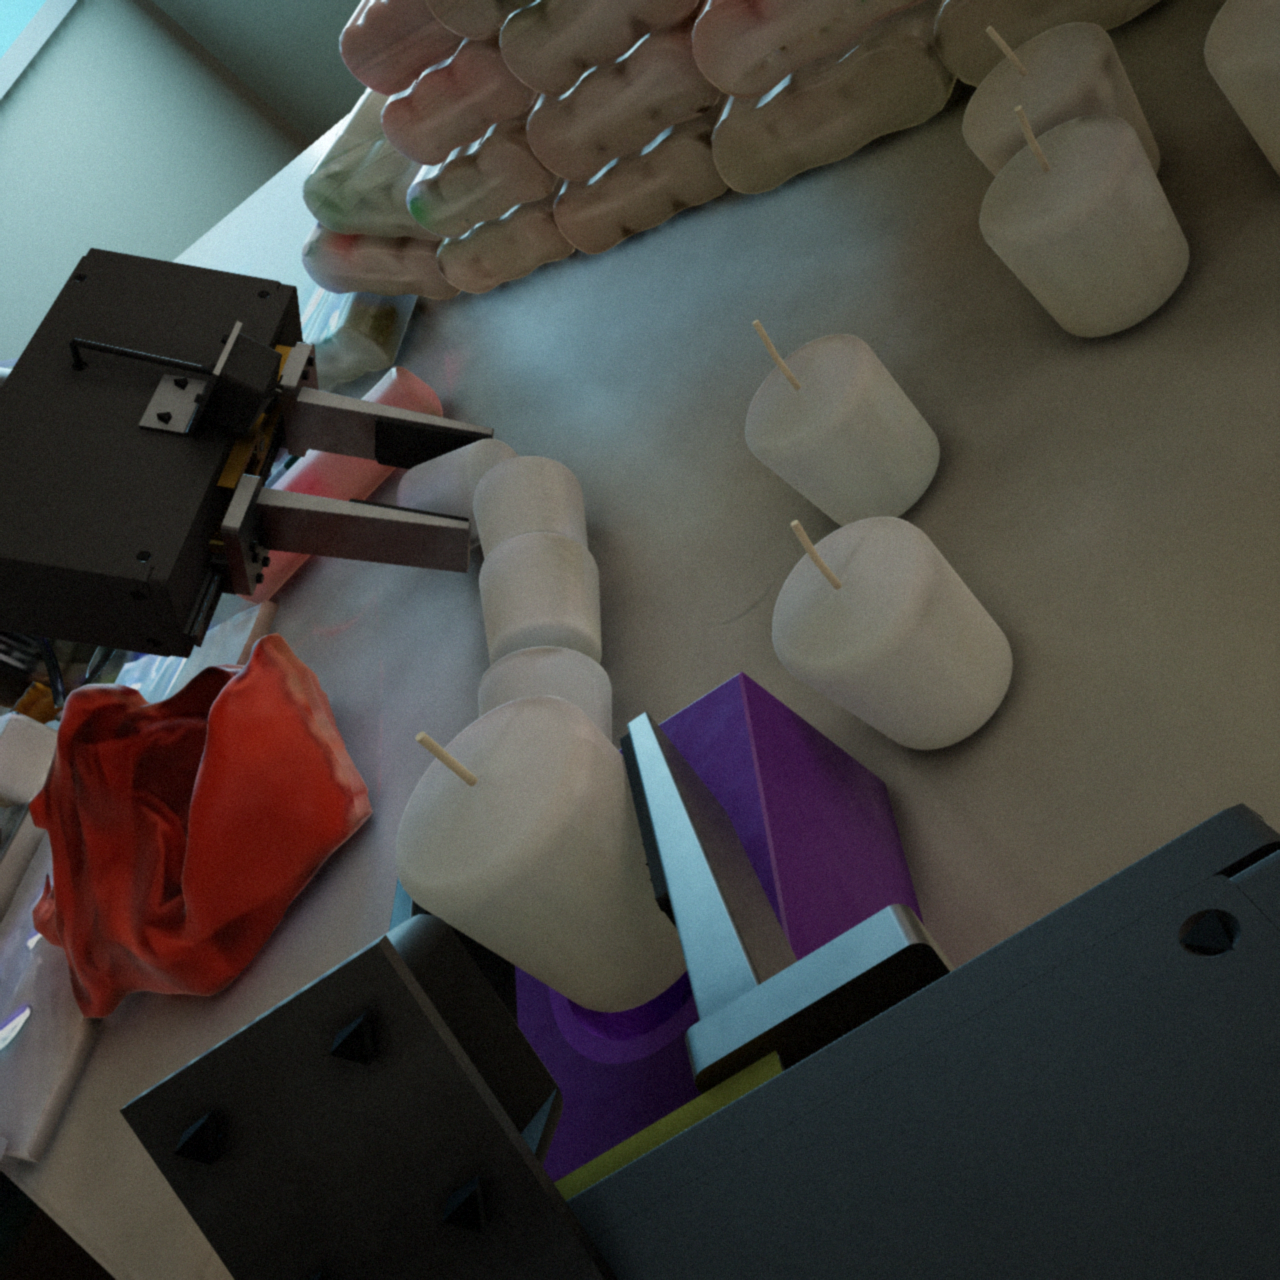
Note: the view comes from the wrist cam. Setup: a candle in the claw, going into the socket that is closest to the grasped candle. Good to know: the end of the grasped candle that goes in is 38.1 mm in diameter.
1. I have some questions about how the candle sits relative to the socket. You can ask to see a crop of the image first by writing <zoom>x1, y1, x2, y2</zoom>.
<zoom>70, 510, 840, 1280</zoom>
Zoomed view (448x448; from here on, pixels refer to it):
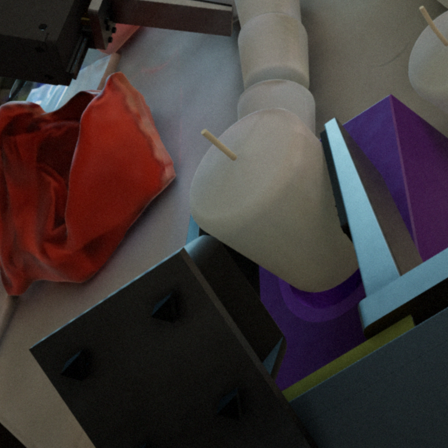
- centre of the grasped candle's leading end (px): (332, 240)
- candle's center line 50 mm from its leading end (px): (220, 146)

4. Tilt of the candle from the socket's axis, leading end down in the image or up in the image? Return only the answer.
down

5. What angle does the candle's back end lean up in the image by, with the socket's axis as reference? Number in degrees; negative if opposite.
+9

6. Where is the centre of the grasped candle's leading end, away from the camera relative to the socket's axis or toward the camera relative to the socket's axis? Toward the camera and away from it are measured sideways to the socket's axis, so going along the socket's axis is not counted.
toward

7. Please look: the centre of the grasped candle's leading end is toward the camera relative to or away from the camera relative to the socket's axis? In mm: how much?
toward, 6.3 mm

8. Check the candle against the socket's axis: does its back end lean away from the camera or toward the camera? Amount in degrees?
toward, 1°
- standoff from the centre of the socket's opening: 6.2 mm
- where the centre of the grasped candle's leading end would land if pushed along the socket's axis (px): (345, 247)
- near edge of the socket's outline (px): (371, 266)
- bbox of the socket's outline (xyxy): [287, 187, 380, 308]
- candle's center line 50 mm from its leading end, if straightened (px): (202, 170)
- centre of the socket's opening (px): (331, 245)
